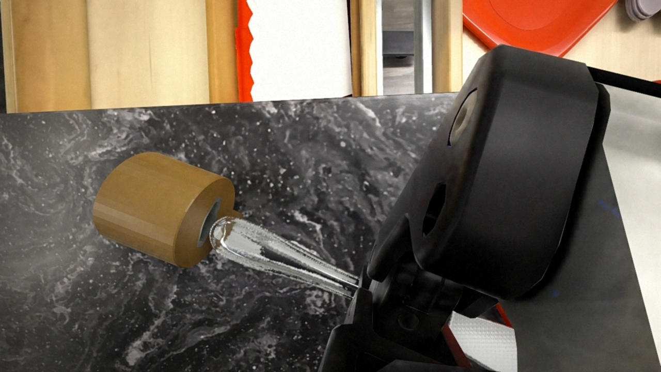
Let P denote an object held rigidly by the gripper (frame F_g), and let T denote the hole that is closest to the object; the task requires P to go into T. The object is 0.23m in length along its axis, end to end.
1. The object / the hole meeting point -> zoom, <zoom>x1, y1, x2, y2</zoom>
<zoom>170, 130, 350, 310</zoom>
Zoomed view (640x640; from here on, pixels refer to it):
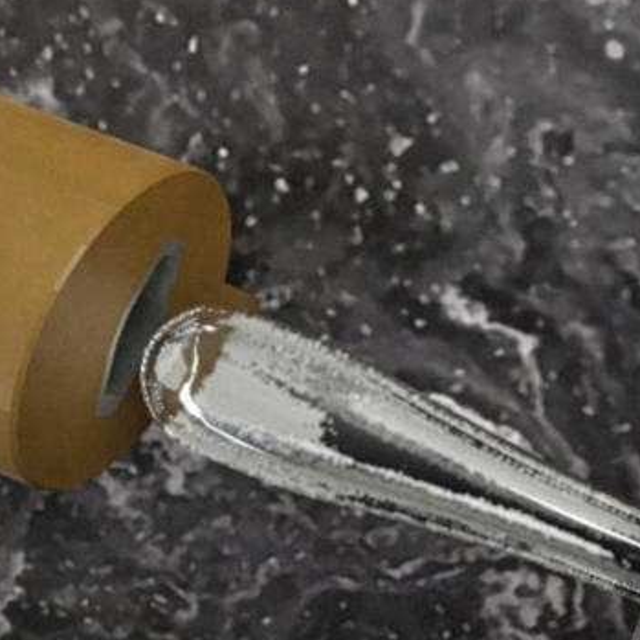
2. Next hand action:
Tilt the object's back end 5 deg to the far side, pivoting on its leading end. Shift the object 2 mm toward the top of the picture and 2 mm to the near side. Then push it straight in.
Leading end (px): x=149, y=349
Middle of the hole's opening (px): x=140, y=326
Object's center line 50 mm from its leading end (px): x=474, y=483
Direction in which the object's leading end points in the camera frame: [-0.93, -0.33, 0.16]
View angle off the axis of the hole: 65 deg
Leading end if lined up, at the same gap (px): x=152, y=330
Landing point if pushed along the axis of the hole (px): x=137, y=344
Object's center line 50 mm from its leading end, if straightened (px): x=481, y=476
